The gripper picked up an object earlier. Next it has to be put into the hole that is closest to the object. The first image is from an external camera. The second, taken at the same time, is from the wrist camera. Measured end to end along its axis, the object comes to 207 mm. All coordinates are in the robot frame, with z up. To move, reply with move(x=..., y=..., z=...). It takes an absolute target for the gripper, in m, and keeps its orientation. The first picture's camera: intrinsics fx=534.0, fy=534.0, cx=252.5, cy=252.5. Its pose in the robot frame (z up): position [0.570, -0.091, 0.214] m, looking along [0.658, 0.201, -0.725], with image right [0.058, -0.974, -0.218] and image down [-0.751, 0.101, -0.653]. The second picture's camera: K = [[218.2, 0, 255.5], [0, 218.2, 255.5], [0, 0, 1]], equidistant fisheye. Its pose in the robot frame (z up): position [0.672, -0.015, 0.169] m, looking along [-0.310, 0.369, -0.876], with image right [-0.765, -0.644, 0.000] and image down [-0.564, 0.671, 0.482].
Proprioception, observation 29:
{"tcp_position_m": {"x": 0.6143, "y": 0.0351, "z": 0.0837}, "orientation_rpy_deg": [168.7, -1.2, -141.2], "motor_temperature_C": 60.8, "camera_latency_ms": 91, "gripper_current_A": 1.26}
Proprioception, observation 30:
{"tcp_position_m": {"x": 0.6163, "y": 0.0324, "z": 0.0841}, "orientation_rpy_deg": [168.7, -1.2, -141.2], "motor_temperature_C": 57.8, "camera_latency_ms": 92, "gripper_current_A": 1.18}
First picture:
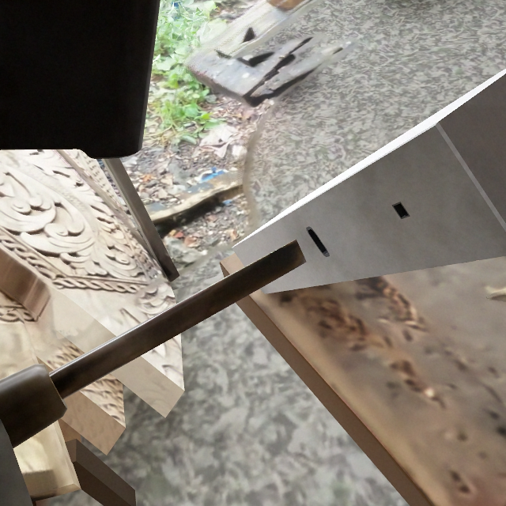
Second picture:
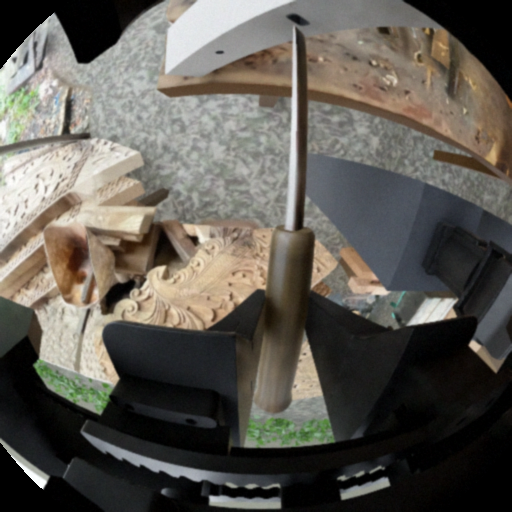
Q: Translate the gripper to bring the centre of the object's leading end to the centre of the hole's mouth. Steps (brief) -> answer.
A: Now at {"x": 0.6163, "y": 0.0324, "z": 0.0841}
Move by {"x": 0.0048, "y": -0.0057, "z": -0.0016}
x: 0.6163 + 0.0048 = 0.6211
y: 0.0324 - 0.0057 = 0.0267
z: 0.0841 - 0.0016 = 0.0825
Final answer: move(x=0.6211, y=0.0267, z=0.0825)
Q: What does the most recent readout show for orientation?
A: [168.7, -1.2, -141.2]
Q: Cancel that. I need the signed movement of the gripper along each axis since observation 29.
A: {"x": 0.0020, "y": -0.0027, "z": 0.0004}
